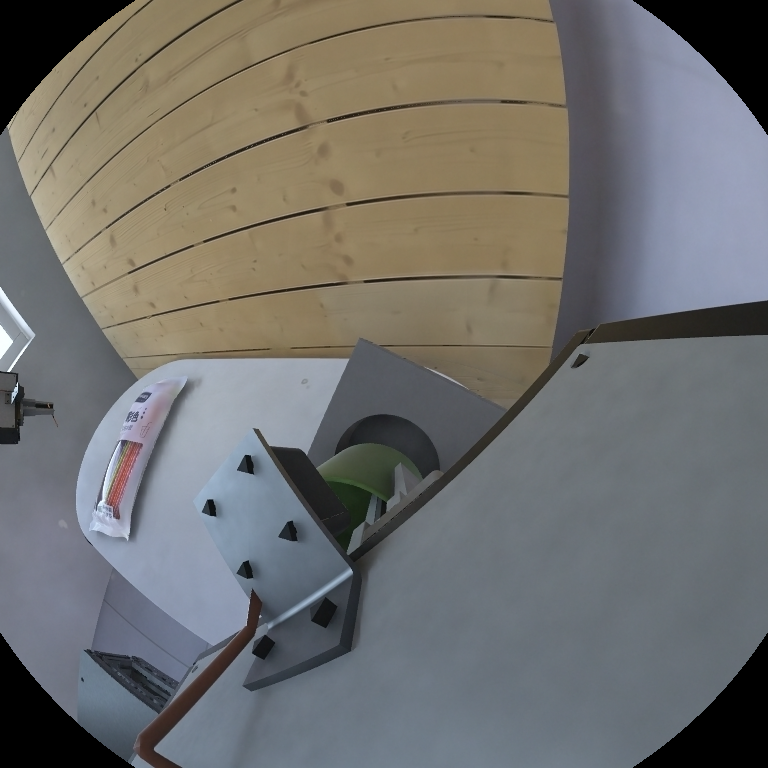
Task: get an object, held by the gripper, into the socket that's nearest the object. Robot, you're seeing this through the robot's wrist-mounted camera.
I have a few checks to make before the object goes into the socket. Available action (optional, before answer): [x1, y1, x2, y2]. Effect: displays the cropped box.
[240, 370, 510, 640]
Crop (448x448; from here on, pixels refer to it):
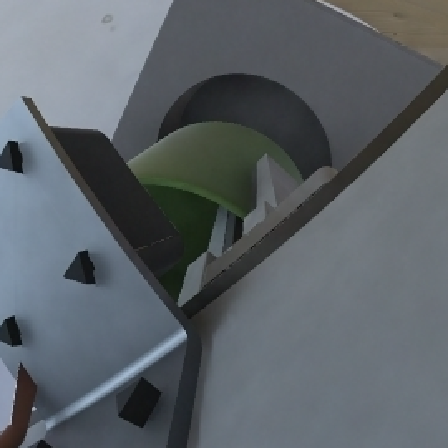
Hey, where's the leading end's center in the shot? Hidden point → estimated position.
[218, 208]
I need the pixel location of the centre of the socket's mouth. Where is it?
[240, 163]
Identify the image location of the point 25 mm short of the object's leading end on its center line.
[207, 228]
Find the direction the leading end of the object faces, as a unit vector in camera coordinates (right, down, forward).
[0.14, 0.02, 0.99]
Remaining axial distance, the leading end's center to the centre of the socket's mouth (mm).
8 mm
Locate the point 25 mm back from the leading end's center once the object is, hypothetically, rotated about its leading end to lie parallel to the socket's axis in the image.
[200, 230]
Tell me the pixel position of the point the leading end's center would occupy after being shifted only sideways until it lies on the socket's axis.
[235, 168]
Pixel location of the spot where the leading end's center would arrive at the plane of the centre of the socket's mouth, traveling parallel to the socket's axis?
[223, 201]
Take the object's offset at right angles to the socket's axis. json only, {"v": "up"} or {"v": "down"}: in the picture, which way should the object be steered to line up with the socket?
{"v": "up"}
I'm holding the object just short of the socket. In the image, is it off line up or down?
down
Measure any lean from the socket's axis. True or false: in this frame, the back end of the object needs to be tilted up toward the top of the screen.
False
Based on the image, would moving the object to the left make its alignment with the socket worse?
Yes
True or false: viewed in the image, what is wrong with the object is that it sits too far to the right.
False
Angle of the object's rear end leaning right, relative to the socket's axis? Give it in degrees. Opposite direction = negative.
5.8
